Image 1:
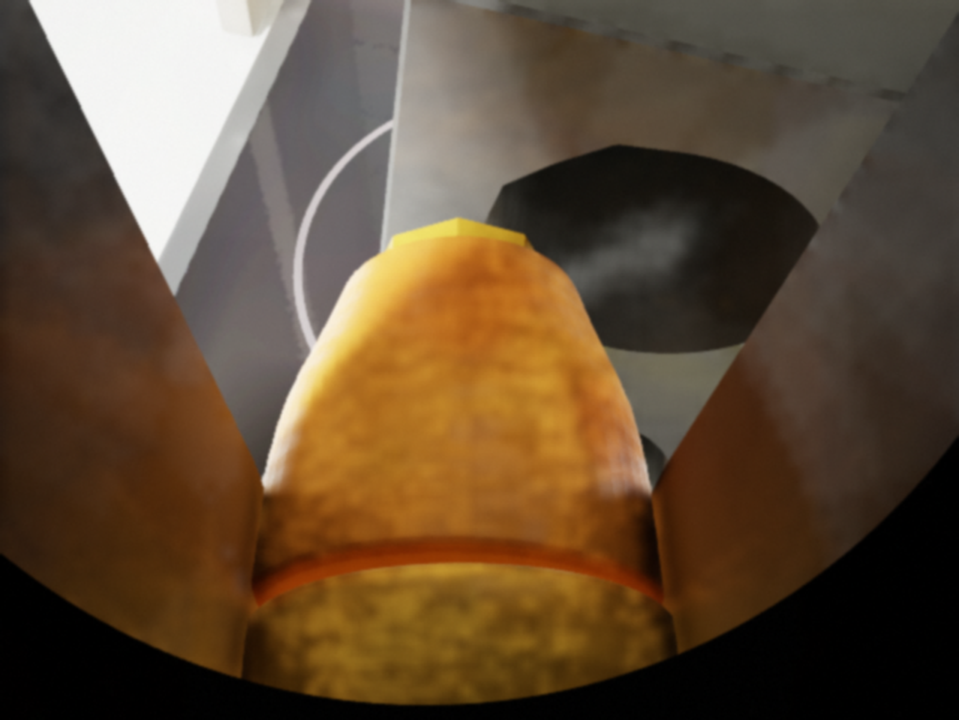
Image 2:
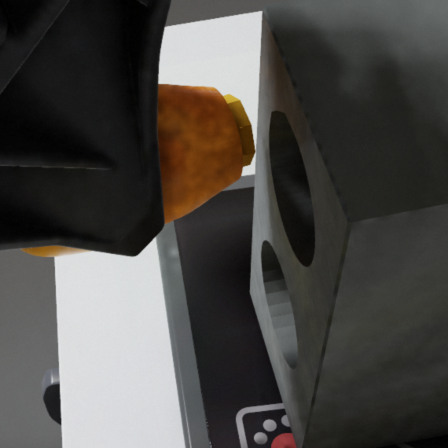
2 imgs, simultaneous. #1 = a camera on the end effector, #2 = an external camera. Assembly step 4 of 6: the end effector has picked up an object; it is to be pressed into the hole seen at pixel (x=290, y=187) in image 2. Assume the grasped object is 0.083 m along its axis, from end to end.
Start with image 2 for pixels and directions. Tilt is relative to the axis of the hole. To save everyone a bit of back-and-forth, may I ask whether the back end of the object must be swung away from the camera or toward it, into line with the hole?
Away

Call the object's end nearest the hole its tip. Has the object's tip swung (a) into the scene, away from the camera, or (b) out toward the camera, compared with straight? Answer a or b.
a

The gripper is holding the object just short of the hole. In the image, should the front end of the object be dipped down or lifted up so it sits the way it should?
down

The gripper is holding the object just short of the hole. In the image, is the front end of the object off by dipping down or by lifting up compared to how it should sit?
up

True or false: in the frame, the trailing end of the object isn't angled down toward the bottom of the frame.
False

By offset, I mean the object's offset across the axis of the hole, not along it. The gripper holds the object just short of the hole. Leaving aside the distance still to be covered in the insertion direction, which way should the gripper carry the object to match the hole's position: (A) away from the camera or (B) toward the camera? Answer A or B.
B

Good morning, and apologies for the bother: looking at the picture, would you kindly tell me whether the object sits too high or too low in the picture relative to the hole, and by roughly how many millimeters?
Too high, by 16.6 mm

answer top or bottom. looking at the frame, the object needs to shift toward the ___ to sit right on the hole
bottom
